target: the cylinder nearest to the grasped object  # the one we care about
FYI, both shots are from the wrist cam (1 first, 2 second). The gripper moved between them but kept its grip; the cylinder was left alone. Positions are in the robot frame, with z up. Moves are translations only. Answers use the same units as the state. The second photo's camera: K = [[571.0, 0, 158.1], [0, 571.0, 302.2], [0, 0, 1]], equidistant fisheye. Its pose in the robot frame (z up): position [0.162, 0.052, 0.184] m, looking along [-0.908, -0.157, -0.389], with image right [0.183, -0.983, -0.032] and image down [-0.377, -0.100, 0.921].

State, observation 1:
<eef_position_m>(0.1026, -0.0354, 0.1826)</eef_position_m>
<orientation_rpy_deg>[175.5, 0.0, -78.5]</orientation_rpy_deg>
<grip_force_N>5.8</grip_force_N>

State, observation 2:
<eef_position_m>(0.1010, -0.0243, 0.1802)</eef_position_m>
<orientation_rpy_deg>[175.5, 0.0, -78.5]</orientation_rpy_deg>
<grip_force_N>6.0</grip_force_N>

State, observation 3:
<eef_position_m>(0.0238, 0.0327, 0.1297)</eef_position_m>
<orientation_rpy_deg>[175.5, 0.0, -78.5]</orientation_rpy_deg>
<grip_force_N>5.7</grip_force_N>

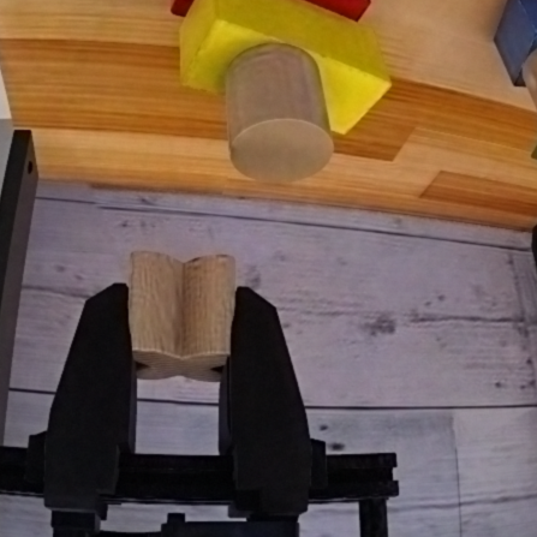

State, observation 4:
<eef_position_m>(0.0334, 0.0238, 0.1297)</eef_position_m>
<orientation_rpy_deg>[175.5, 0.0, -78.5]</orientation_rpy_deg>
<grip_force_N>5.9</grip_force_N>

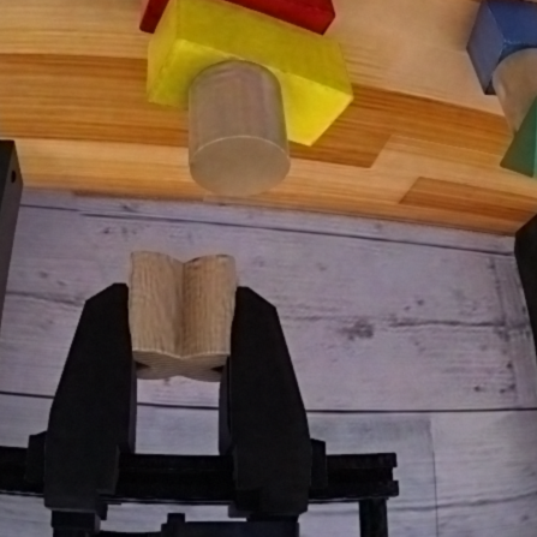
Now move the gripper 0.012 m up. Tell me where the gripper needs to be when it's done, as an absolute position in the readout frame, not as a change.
(0.0334, 0.0238, 0.1417)
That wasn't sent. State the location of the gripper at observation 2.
(0.1010, -0.0243, 0.1802)
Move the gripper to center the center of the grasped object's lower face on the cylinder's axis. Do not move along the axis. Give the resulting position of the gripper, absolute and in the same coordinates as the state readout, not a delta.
(0.0391, 0.0090, 0.1297)
